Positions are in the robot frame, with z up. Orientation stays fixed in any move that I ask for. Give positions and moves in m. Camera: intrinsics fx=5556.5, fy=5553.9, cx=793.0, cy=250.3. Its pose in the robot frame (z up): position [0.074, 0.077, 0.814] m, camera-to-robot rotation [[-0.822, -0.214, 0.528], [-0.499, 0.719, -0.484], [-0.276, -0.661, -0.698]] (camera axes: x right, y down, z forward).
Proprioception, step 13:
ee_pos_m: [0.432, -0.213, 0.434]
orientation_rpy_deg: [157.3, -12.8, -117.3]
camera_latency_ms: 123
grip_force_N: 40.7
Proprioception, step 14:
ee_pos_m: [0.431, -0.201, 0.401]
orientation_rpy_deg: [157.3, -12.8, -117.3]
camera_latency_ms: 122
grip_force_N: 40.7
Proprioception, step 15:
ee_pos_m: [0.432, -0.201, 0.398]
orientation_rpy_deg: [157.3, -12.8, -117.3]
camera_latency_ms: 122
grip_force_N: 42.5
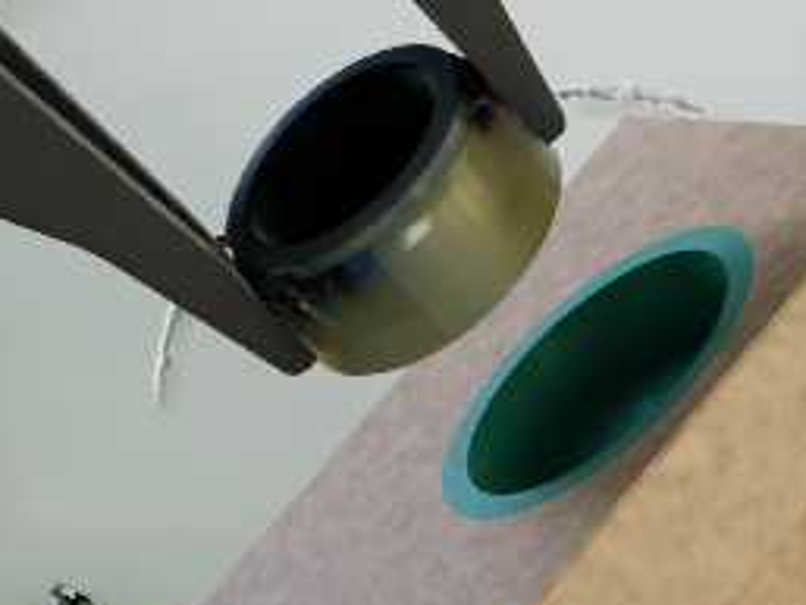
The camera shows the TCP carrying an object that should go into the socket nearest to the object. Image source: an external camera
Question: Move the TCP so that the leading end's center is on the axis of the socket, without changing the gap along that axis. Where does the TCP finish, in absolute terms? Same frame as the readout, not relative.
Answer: [0.424, -0.201, 0.402]

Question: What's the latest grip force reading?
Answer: 42.5 N

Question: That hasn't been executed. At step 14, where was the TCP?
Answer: [0.431, -0.201, 0.401]
